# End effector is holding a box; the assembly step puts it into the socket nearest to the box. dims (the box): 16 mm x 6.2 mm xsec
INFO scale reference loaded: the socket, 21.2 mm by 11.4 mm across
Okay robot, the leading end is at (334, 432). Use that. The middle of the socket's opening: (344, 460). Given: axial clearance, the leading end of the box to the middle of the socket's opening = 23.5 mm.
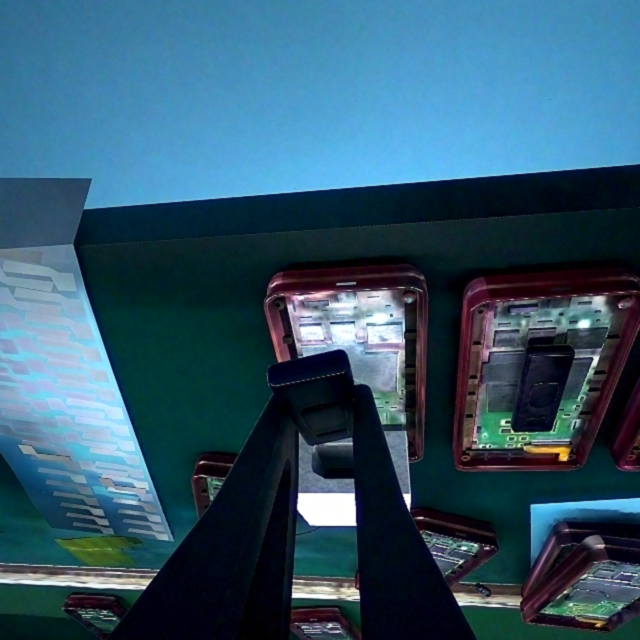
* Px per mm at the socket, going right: 3.2
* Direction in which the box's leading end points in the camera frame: [0.14, 0.48, 0.86]
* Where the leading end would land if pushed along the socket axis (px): (343, 459)
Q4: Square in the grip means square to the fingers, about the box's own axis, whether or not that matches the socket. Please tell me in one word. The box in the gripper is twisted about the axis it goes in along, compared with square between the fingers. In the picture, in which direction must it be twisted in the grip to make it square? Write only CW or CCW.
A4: CW
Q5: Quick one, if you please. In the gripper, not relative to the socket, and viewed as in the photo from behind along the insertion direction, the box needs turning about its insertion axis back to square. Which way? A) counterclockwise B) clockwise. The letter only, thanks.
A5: B
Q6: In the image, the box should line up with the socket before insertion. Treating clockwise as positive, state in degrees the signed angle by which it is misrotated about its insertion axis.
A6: -11°
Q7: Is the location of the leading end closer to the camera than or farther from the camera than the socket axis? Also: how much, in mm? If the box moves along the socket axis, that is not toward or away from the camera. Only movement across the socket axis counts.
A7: Farther, 0.4 mm
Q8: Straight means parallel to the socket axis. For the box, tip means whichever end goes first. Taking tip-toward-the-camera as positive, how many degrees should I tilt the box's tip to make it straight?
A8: 5 degrees
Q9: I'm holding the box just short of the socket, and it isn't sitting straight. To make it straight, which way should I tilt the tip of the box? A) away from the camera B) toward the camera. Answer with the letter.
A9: B
